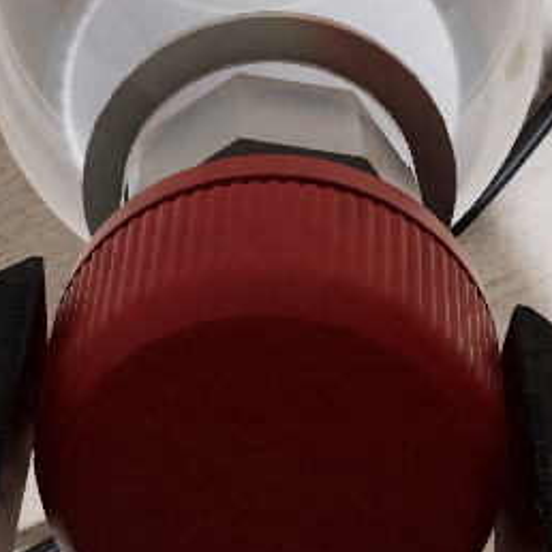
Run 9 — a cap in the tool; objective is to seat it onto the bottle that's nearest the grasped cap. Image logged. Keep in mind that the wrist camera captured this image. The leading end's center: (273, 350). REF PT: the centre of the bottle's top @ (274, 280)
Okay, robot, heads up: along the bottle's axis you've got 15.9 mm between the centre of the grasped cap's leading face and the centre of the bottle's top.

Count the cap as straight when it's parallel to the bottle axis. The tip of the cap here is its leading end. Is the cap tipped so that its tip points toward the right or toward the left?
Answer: Its tip points toward the right.
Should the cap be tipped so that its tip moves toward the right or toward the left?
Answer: Its tip should move toward the left.
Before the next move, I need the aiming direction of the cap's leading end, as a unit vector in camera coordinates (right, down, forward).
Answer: [0.07, -0.47, 0.88]
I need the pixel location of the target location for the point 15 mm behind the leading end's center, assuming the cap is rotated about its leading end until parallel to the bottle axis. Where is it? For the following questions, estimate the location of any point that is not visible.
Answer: (280, 476)
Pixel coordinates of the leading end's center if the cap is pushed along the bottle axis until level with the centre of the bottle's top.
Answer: (267, 244)
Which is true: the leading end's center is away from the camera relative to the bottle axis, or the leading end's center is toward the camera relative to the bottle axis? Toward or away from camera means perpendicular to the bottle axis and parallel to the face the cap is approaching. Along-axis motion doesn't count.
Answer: Toward
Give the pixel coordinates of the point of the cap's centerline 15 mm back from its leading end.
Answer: (267, 477)
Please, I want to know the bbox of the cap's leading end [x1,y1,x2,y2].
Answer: [57, 154, 493, 523]
